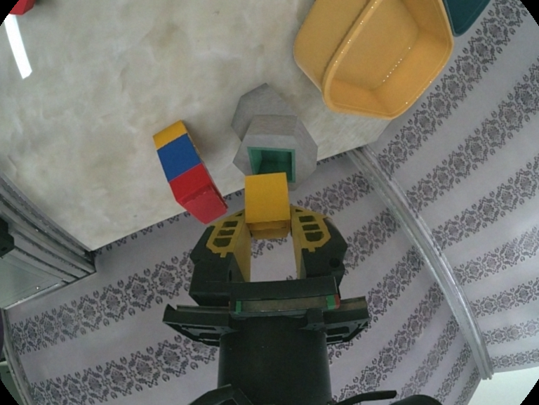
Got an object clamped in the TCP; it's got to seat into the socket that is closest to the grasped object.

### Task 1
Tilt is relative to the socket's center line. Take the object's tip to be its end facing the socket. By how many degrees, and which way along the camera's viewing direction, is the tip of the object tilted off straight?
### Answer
8.7° toward the camera
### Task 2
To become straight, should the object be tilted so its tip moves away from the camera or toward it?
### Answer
It should be tilted so its tip moves away from the camera.
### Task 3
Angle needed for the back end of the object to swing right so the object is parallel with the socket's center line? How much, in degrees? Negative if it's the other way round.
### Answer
-16.8
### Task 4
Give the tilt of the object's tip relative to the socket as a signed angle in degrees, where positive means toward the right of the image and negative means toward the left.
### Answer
-16.8°
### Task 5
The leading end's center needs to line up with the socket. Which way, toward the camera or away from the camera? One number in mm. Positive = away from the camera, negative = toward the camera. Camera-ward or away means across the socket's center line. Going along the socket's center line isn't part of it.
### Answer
1.8
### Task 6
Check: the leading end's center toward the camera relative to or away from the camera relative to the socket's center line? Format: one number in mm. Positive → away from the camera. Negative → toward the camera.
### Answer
-1.8
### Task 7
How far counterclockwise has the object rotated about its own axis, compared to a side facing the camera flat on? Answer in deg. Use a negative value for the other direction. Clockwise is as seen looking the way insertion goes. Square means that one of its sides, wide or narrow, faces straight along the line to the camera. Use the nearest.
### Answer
3.3
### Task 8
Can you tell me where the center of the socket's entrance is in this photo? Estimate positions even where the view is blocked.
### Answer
[272, 165]
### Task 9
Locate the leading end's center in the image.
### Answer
[266, 184]
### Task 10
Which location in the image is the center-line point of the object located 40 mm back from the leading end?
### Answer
[269, 230]
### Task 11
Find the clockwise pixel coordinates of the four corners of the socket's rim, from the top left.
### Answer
[250, 149], [291, 151], [292, 180], [256, 177]
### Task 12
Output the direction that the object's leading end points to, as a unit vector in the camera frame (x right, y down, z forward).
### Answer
[-0.06, -0.91, 0.42]
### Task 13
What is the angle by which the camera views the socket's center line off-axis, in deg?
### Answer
45.4 deg
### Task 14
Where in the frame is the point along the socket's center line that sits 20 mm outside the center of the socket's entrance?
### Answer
[267, 181]
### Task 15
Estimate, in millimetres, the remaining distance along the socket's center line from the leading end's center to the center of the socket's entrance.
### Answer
24.4 mm
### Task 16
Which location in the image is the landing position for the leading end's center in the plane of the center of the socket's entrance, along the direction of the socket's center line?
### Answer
[272, 164]
